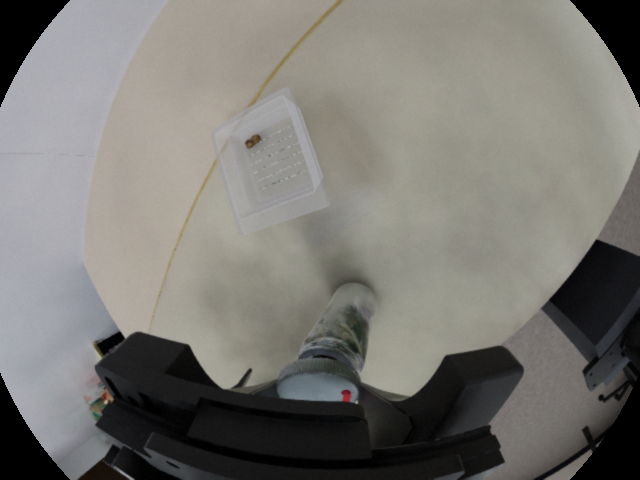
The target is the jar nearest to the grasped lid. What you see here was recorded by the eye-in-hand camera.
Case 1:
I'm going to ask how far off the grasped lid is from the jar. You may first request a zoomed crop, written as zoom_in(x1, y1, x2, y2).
zoom_in(270, 300, 390, 420)
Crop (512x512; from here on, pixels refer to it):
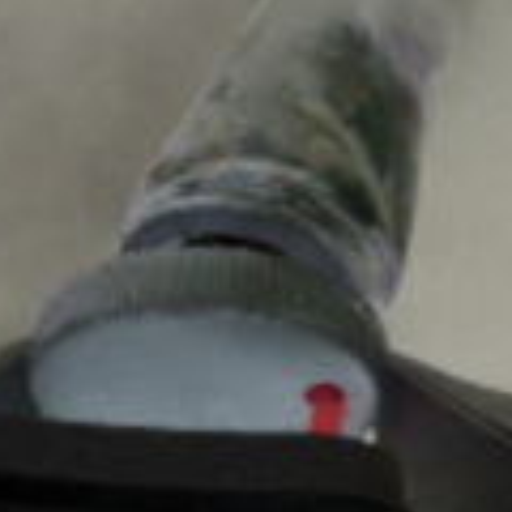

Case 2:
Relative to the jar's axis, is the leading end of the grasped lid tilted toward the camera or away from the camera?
toward

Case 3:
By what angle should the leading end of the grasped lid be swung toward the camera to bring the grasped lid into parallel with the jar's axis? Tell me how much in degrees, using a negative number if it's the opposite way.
-6

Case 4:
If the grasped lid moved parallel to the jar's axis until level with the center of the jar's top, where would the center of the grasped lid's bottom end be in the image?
(239, 285)

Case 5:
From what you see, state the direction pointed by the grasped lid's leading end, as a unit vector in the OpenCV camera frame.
[0.05, -0.39, 0.92]

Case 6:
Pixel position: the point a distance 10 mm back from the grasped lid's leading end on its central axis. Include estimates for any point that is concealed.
(206, 402)

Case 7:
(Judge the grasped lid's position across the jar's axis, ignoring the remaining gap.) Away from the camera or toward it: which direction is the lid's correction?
Away from the camera.

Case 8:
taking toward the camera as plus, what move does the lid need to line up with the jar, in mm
-5.6 mm

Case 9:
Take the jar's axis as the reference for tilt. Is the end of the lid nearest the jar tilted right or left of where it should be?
left

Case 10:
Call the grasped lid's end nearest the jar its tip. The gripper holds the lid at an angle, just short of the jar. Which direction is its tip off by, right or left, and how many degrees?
Left, 17 degrees

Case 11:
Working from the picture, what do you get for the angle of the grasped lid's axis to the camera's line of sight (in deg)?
57

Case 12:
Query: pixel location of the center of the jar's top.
(238, 309)

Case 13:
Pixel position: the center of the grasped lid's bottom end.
(210, 347)
